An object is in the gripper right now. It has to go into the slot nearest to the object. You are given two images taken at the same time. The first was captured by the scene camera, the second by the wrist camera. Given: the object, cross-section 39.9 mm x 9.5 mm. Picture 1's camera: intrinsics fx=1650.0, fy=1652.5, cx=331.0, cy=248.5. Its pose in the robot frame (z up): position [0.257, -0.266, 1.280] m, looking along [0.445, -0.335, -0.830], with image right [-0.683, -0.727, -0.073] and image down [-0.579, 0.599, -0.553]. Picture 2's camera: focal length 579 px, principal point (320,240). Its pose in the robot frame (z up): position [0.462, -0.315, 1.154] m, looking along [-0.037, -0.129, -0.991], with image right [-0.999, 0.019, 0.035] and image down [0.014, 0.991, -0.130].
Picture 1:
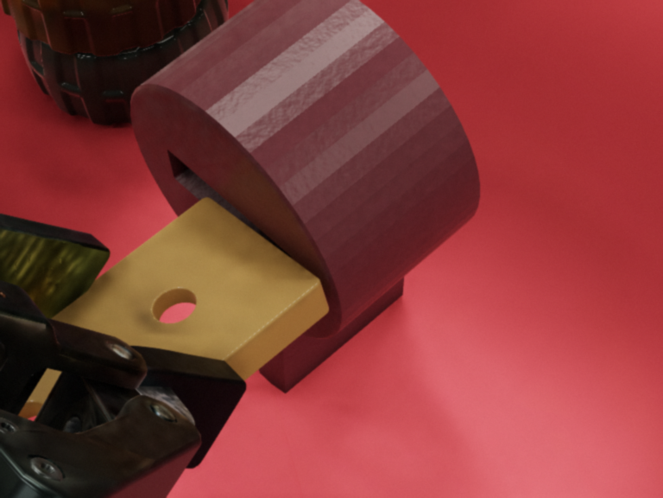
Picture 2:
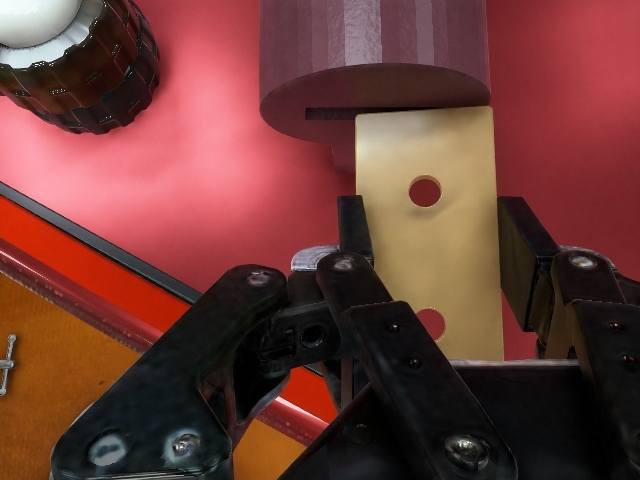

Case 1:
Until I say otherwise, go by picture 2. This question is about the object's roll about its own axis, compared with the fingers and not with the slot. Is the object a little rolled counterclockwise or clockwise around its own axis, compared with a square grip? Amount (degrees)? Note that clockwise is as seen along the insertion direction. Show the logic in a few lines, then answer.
Across its leading end, its midline runs from (356,118) to (490,110)
Square in the fingers, that would run from (356,115) to (488,114)
So it's rolled about 10° counterclockwise
Answer: counterclockwise, 10°

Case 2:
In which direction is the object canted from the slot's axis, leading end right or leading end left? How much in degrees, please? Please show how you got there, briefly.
Leading end at (422,114)
50 mm back along its center line: (427,280)
If it were straight, that would be at (429,280)
The difference has a component of 2.4 px left
At about 3.5 px/mm, that's 2.4 / 3.5 = 0.7 mm
Its back end leans asin(0.7 / 50) = 1° that way, so its leading end points right
Answer: right, 1°

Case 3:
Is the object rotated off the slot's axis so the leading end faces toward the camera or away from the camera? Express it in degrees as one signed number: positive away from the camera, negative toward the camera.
0

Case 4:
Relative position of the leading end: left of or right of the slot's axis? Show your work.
Leading end at (422,114), slot at (373,113)
Gap along the axis ≈ 1.6 mm
Pushed straight in, it lands at (422,109)
Its miss has a component of 49.0 px right
Scale that way ≈ 3.33 px/mm
Offset = 49.0 / 3.33 = 14.7 mm
Answer: right

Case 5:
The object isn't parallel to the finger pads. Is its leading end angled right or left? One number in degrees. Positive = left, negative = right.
0

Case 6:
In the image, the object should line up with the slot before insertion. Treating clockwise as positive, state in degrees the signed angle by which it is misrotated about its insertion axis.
-12°

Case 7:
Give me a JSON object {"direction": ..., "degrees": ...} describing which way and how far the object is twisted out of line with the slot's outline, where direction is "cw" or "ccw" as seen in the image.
{"direction": "ccw", "degrees": 12}
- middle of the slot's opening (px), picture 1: (231,216)
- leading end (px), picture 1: (267,250)
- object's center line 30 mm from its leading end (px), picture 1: (159,335)
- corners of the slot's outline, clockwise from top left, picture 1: (166,148), (292,257), (296,285), (174,178)
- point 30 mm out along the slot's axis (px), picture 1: (126,299)
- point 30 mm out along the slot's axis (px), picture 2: (376,210)
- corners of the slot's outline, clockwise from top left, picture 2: (305,107), (445,106), (436,119), (305,120)
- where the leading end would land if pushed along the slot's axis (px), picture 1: (273,246)

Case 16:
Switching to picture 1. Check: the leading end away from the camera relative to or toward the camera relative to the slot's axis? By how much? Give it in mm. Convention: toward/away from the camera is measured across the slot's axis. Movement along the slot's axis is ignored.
toward, 10.0 mm

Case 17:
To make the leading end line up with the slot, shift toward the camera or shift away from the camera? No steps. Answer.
away
